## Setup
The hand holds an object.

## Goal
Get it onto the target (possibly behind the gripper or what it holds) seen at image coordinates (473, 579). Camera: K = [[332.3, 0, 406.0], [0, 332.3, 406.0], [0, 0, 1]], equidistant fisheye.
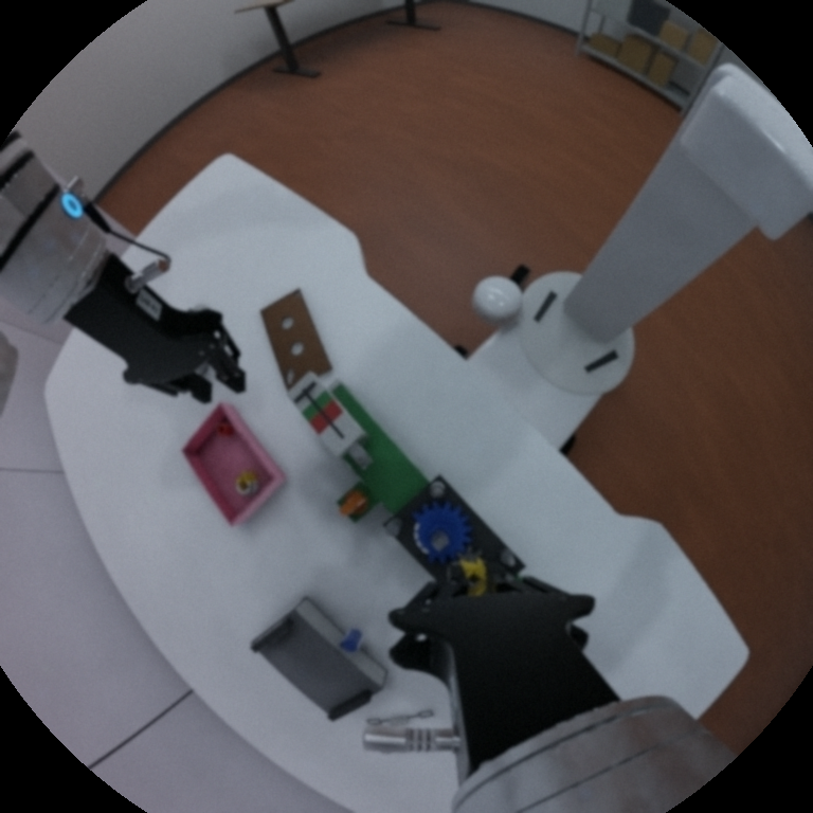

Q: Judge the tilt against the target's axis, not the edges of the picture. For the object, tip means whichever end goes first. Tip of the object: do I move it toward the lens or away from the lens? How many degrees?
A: Toward the lens, 10°

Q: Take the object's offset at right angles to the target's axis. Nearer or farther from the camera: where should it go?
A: farther

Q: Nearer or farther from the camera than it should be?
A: nearer

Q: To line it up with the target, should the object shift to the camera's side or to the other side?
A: the other side

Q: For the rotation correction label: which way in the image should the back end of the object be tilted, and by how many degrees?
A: Left, 6°

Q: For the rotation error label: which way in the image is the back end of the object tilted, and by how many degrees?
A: Right, 6°

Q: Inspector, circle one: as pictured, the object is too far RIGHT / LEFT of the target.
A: Left

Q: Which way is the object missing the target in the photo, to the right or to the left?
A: It's missing it to the left.
